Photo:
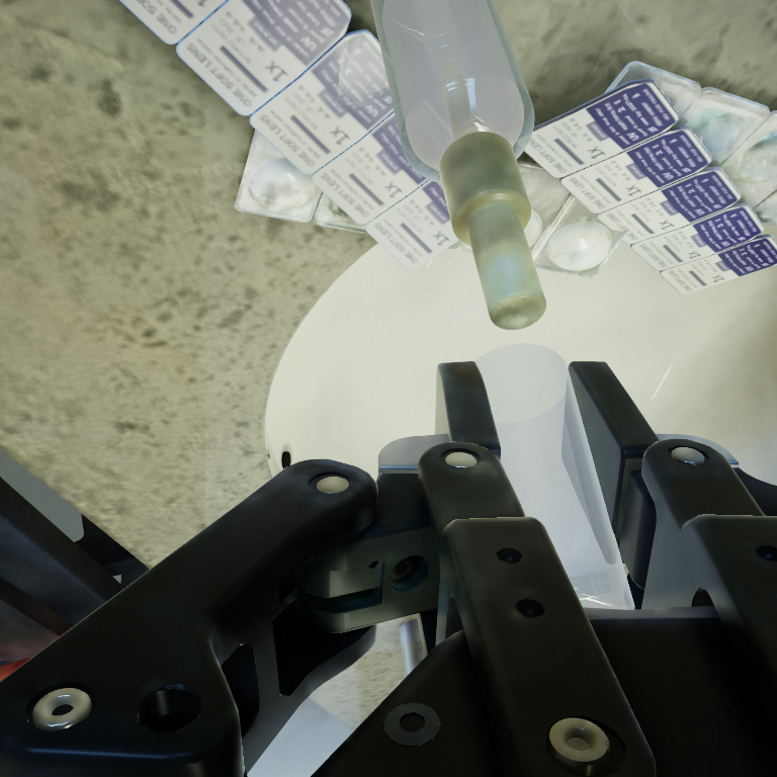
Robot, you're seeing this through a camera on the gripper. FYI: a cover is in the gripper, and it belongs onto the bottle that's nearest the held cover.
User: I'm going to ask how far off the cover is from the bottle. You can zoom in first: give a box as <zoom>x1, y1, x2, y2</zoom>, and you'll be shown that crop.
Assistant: <zoom>300, 270, 680, 650</zoom>
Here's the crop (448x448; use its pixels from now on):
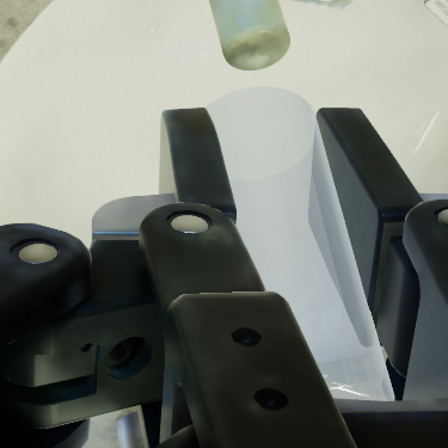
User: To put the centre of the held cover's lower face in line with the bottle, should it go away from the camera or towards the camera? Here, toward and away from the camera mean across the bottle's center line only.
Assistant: Away
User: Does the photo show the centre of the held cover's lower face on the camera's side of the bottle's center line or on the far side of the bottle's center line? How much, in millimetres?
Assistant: 2.1 mm to the camera's side
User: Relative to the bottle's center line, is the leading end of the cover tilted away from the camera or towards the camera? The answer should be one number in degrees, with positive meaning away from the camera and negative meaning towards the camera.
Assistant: 11
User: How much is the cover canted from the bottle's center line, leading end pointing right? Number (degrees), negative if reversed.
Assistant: 1
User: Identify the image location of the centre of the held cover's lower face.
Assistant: x=253, y=135
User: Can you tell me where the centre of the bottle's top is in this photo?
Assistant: x=258, y=51
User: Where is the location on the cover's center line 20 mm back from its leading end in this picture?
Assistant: x=273, y=224
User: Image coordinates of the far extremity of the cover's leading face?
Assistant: x=265, y=178
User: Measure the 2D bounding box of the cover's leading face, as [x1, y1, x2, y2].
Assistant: [188, 86, 318, 180]
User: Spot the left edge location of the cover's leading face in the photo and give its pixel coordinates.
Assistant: x=190, y=150
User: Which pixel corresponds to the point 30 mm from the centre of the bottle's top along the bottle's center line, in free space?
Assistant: x=297, y=193
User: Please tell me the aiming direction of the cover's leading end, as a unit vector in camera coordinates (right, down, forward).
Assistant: [-0.05, -0.68, 0.73]
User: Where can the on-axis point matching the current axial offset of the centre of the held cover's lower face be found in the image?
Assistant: x=281, y=135
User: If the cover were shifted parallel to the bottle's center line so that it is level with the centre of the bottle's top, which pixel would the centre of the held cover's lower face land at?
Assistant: x=231, y=51
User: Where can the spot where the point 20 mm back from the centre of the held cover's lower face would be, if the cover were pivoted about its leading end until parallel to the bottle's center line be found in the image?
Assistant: x=280, y=238
